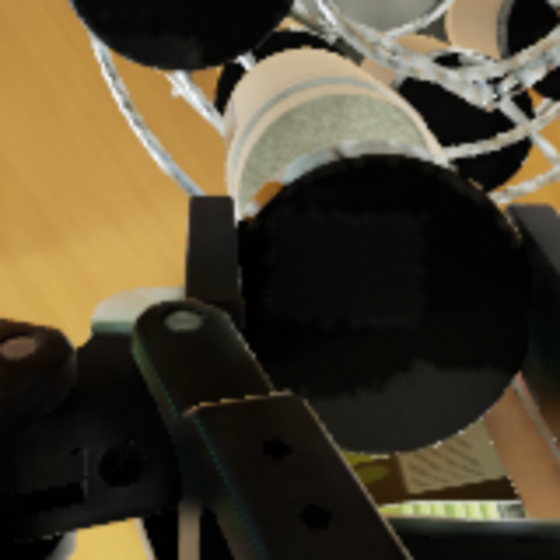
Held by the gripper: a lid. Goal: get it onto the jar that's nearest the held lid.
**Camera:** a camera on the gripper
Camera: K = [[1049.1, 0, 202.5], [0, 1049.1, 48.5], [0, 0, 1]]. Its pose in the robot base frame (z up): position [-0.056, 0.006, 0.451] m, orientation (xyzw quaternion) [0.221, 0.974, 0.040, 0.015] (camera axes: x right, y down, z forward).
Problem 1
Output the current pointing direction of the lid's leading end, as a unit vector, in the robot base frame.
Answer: [-0.01, 0.00, -1.00]
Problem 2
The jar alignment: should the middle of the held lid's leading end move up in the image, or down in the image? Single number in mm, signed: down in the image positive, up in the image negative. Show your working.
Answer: Leading end at (368, 281), jar at (336, 184)
Gap along the axis ≈ 41.3 mm
Pushed straight on, it lands at (338, 217)
Its miss has a component of 32.3 px down in the image
Scale that way ≈ 5.03 px/mm
Offset = 32.3 / 5.03 = 6.4 mm
So: -6.4
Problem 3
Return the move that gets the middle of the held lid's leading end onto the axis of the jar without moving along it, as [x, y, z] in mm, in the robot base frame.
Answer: [-2.4, -6.0, 0.0]
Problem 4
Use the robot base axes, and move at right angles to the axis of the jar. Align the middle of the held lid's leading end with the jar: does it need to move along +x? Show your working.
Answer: Move right ≈ -0.4 mm, along [-0.90, 0.43, 0.00]
Move down in the image ≈ -6.4 mm, along [0.43, 0.90, 0.00]
x: -0.4 × -0.9 + -6.4 × 0.43 = -2.4 mm
So: no
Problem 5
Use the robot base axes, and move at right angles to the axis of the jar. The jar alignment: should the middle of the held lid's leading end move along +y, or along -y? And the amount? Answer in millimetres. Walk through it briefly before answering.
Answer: Move right ≈ -0.4 mm, along [-0.90, 0.43, 0.00]
Move down in the image ≈ -6.4 mm, along [0.43, 0.90, 0.00]
y: -0.4 × 0.43 + -6.4 × 0.9 = -5.9 mm
So: 5.9 mm -y
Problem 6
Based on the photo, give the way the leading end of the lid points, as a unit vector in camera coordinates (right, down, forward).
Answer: [0.02, -0.08, 1.00]
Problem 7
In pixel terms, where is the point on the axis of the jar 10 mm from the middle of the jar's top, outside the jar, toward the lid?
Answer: (342, 196)
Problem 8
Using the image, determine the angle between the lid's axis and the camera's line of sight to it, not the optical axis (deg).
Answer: 19
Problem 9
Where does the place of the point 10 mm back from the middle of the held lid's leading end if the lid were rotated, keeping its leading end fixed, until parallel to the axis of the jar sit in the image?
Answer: (378, 302)
